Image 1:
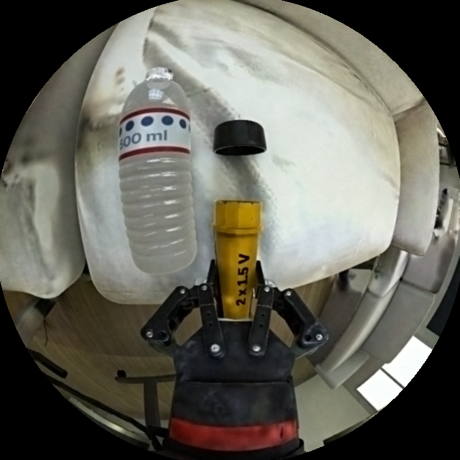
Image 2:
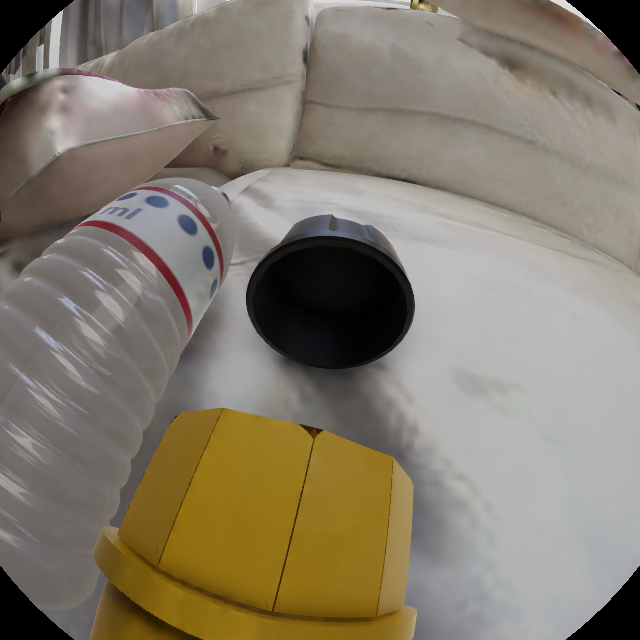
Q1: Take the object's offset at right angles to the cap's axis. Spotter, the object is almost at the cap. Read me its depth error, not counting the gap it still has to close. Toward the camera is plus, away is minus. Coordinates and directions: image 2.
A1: +2 mm
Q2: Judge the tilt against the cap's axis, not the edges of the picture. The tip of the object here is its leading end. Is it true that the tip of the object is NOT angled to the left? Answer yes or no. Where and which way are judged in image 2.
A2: yes
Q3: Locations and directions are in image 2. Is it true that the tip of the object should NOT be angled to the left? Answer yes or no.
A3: no
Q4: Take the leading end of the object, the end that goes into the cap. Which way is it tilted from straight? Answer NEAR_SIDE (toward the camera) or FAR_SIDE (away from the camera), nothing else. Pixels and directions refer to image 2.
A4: FAR_SIDE
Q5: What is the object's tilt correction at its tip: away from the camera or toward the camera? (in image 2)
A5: The tip needs 2° toward the camera.
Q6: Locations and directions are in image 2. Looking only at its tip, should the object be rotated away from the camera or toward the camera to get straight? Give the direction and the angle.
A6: Toward the camera, 2°
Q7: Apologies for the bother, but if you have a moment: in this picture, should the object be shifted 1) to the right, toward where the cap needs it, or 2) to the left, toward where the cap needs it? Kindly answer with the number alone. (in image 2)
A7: 1
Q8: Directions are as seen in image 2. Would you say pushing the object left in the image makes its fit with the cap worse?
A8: Yes
